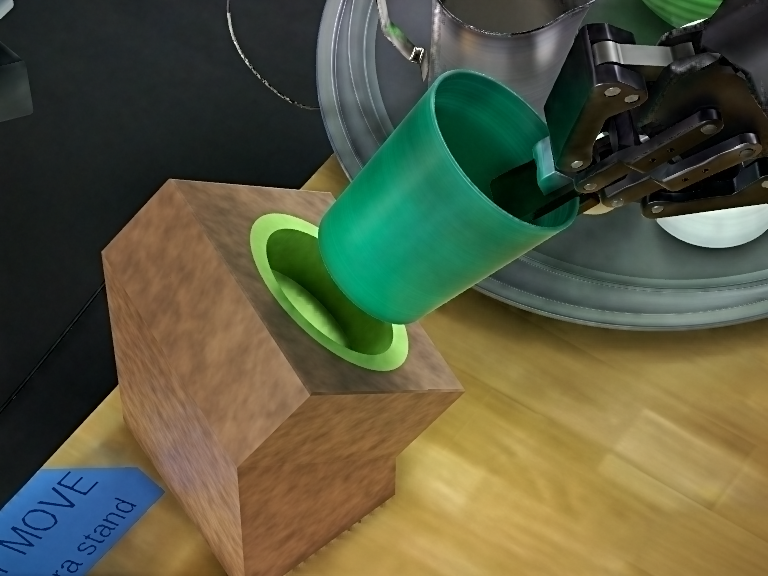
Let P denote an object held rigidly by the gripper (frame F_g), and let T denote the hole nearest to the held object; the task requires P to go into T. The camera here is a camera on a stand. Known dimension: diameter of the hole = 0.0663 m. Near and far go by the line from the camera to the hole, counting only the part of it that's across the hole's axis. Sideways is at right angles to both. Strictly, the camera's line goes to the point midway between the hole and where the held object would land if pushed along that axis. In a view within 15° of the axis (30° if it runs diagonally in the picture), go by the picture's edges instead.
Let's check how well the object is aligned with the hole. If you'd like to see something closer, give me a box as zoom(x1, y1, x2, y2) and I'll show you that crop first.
zoom(210, 50, 660, 500)
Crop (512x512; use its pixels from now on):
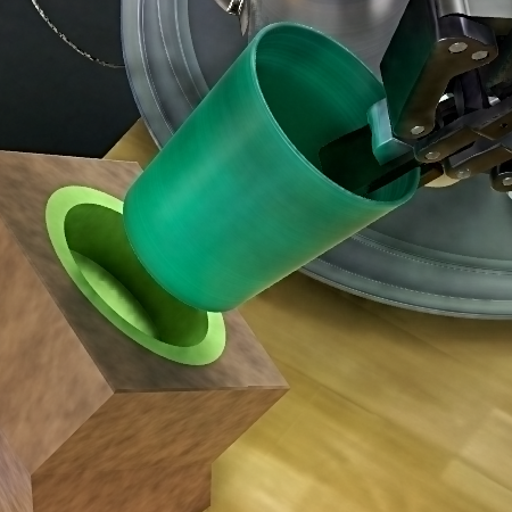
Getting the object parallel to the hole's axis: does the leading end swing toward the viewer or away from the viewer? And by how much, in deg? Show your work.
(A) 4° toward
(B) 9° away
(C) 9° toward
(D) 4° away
Leading end at x=182, y=248
50 mm back along its center line: x=274, y=167
If it were straight, that would be at x=275, y=154
The difference has a component of 8.3 px toward the viewer
At about 1.11 px/mm, that's 8.3 / 1.11 = 7.5 mm
Its back end leans asin(7.5 / 50) = 9° that way, so its leading end points away from the viewer
=> C
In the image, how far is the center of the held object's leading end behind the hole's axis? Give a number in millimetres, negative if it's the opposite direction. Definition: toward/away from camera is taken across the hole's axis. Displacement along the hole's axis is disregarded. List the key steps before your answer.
Leading end at x=182, y=248, hole at x=137, y=274
Gap along the axis ≈ 21.2 mm
Pushed straight in, it lands at x=144, y=286
Its miss has a component of 3.7 px toward the viewer
Scale that way ≈ 1.23 px/mm
Offset = 3.7 / 1.23 = 3.0 mm
=> -3.0
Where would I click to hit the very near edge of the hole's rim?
x=107, y=303
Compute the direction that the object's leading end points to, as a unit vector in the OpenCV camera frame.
[-0.63, 0.55, 0.55]
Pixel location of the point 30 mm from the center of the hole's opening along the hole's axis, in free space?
x=191, y=219
